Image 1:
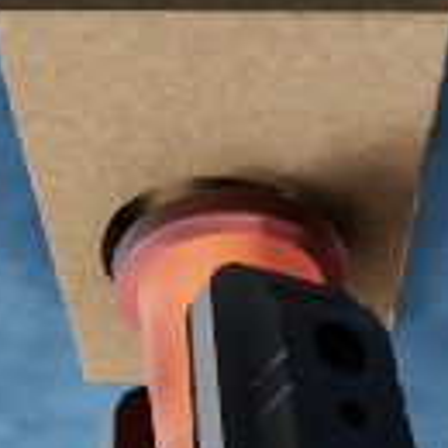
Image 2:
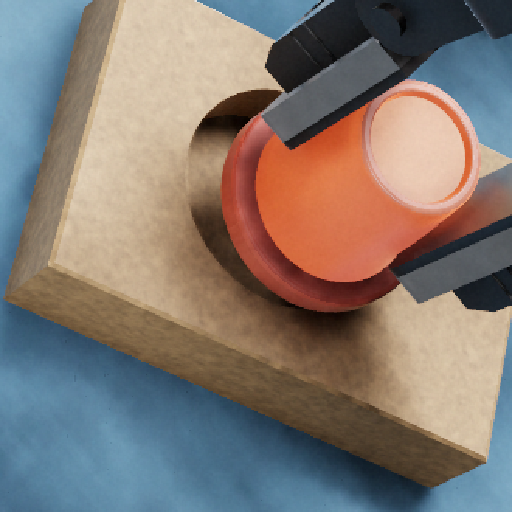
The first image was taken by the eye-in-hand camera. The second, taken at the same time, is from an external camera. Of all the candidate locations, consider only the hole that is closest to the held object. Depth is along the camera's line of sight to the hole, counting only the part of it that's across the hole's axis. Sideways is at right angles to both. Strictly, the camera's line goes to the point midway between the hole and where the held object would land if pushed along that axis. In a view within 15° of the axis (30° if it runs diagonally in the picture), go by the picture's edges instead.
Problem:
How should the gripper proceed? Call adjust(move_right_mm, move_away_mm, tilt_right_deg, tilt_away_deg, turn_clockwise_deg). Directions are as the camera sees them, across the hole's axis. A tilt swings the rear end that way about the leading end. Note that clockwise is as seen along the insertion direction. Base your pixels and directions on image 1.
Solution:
adjust(-1.4, 3.4, -5, -1, 0)

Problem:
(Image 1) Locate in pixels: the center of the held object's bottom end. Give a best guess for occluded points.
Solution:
(229, 267)

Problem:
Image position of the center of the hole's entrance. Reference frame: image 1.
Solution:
(219, 263)

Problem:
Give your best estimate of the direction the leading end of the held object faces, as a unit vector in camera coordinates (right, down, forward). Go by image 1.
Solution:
[-0.04, -0.80, 0.60]

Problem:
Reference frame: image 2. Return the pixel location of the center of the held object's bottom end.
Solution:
(316, 207)

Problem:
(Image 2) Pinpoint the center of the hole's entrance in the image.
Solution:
(288, 197)

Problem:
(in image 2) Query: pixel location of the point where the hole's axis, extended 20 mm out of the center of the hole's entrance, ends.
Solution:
(357, 149)

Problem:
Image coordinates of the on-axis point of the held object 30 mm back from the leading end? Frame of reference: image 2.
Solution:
(419, 148)

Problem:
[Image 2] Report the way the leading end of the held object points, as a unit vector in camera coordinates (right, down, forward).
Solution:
[-0.46, 0.26, 0.85]

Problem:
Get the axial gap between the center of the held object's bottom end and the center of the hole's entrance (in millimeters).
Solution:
3.6 mm

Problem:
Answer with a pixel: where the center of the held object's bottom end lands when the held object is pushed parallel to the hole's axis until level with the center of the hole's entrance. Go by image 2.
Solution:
(304, 215)

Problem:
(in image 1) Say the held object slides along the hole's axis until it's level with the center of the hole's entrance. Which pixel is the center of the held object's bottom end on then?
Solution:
(230, 248)

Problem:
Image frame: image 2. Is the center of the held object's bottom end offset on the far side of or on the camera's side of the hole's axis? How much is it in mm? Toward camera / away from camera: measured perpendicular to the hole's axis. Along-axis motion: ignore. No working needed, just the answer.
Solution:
Far side, 0.7 mm

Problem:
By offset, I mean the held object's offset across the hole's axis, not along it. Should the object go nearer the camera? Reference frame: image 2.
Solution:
Yes
